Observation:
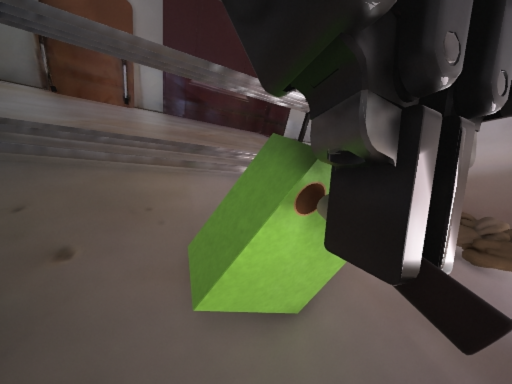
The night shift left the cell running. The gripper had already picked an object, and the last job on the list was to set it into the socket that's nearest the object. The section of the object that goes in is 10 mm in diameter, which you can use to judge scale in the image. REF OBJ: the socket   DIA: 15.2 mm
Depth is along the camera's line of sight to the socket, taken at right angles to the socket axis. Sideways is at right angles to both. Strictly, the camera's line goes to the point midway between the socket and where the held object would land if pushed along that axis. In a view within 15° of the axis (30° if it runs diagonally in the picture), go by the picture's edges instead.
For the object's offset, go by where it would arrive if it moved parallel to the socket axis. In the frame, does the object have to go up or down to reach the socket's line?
It has to go down in the frame.
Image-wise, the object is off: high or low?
High
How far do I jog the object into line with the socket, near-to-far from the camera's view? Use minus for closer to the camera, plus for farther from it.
-1.0 mm
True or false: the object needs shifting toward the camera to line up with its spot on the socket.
True
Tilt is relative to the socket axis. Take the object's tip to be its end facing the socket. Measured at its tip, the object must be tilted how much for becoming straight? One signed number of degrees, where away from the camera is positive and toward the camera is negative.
-5°
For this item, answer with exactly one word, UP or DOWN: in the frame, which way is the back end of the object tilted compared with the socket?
DOWN
